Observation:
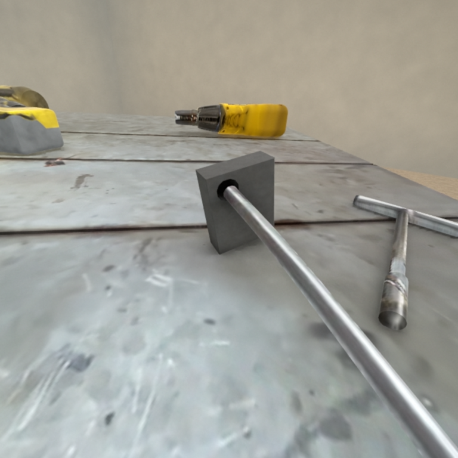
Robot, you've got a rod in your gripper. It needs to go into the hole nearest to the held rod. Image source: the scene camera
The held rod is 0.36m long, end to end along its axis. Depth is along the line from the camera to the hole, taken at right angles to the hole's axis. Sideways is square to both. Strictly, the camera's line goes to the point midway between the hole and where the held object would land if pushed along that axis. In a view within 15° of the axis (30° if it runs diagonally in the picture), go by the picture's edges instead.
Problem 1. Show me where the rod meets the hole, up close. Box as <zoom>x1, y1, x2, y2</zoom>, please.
<zoom>190, 150, 290, 250</zoom>
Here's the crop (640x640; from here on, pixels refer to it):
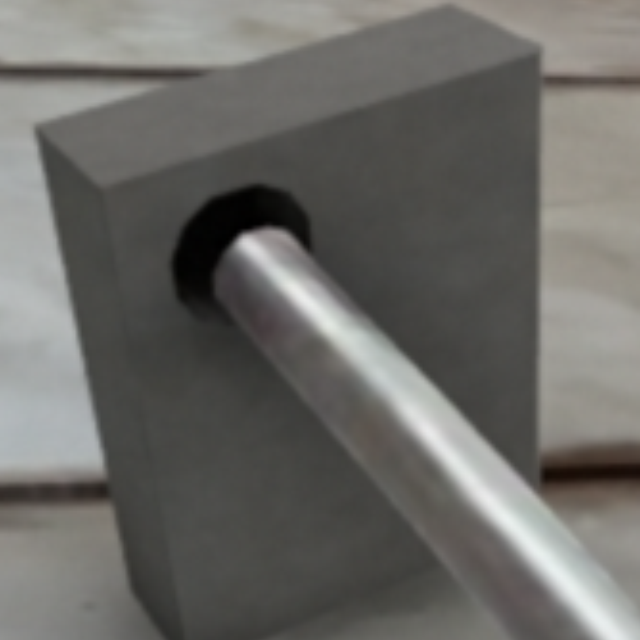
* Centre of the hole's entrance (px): [243, 256]
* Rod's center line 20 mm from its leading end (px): [350, 393]
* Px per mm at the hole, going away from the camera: 8.4
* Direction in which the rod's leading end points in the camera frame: [-0.42, -0.66, 0.63]
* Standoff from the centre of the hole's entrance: 2 mm
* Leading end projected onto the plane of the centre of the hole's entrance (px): [248, 263]
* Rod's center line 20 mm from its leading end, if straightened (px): [357, 357]
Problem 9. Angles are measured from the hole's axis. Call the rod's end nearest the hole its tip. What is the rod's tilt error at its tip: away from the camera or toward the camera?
The tip is off by 7° toward the camera.
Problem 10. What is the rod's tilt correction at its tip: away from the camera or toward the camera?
The tip needs 7° away from the camera.
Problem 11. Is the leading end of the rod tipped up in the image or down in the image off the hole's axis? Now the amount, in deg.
8° up
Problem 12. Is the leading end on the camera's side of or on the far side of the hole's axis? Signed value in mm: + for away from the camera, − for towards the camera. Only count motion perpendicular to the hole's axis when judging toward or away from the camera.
+1
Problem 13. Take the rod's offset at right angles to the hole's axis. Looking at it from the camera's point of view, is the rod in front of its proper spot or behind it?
behind
